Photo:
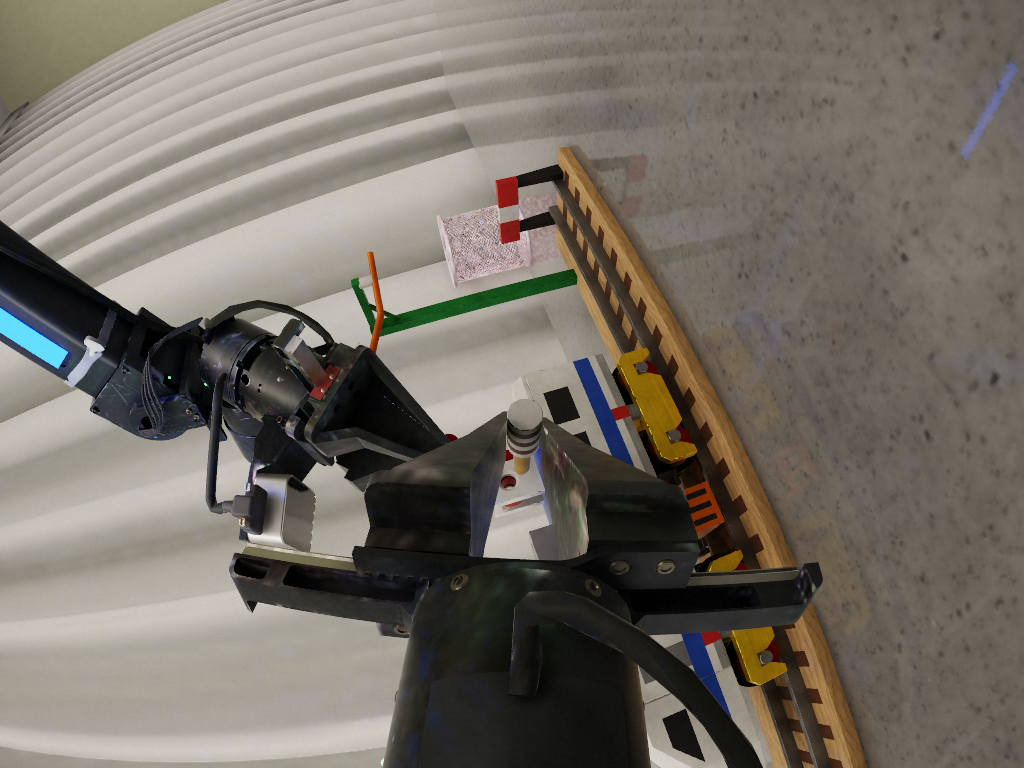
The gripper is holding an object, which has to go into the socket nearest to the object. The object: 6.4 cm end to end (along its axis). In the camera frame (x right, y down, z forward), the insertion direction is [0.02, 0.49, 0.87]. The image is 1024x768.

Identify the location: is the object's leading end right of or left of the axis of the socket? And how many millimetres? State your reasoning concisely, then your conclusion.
Leading end at [521, 472], socket at [508, 480]
Gap along the axis ≈ 18.9 mm
Pushed straight in, it lands at [521, 484]
Its miss has a component of 12.8 px right
Scale that way ≈ 1.88 px/mm
Offset = 12.8 / 1.88 = 6.8 mm
Final answer: Right, 6.8 mm
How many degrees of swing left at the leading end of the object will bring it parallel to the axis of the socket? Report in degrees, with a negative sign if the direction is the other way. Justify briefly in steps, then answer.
Leading end at [521, 472]
50 mm back along its center line: [524, 429]
If it were straight, that would be at [520, 430]
The difference has a component of 3.3 px right
At about 2.45 px/mm, that's 3.3 / 2.45 = 1.3 mm
Its tail end leans asin(1.3 / 50) = 1° that way, so its leading end points left
Final answer: -1
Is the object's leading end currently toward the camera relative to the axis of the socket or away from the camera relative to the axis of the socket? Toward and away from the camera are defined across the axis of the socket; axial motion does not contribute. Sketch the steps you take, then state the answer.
Leading end at [521, 472], socket at [508, 480]
Gap along the axis ≈ 18.9 mm
Pushed straight in, it lands at [521, 484]
Its miss has a component of 4.0 px toward the camera
Scale that way ≈ 1.77 px/mm
Offset = 4.0 / 1.77 = 2.3 mm
Final answer: Toward
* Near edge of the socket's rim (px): [508, 489]
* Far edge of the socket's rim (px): [507, 471]
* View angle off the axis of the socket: 19°
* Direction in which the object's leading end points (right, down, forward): [-0.01, 0.51, 0.86]
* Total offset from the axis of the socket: 7.1 mm
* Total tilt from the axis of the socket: 2°
